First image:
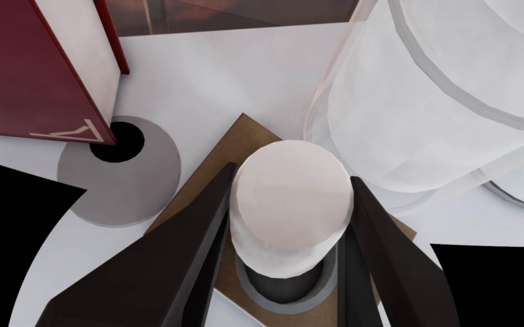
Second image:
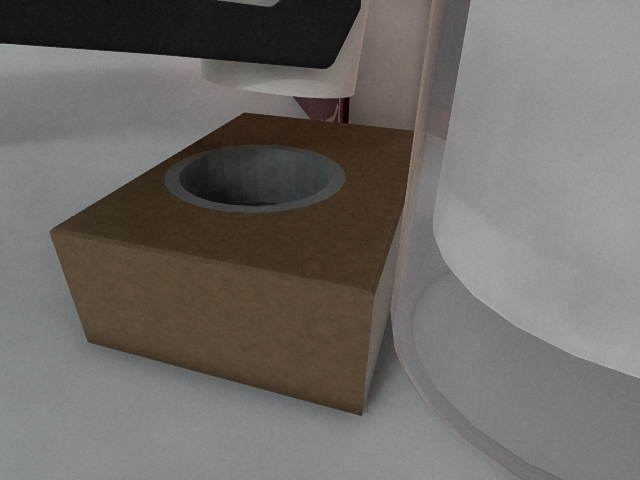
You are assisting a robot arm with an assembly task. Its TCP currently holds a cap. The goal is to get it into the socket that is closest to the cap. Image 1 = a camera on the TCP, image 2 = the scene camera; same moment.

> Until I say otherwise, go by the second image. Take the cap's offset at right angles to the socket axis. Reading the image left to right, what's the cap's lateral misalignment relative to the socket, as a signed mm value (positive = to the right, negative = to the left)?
+7 mm

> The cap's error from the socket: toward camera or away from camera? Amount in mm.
Away from camera, 8 mm.

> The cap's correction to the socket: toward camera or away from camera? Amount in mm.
Toward camera, 8 mm.

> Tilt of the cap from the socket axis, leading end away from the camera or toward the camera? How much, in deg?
toward, 5 degrees

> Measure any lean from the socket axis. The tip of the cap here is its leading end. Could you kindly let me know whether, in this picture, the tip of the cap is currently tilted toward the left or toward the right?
The tip is tilted toward the left.

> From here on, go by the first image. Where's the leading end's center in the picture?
(282, 223)

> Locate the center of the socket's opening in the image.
(290, 253)

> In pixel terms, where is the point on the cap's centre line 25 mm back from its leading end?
(291, 198)

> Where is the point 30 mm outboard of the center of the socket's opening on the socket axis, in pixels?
(308, 243)

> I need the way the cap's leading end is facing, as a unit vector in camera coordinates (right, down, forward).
[-0.06, 0.44, 0.90]

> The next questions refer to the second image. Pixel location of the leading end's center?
(278, 83)

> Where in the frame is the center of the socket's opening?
(256, 173)

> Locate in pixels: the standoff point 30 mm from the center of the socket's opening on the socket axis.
(248, 46)

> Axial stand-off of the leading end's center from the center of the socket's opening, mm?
20 mm

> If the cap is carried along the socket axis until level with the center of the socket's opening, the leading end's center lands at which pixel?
(280, 161)

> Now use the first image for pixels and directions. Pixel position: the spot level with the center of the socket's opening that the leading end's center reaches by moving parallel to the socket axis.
(273, 232)
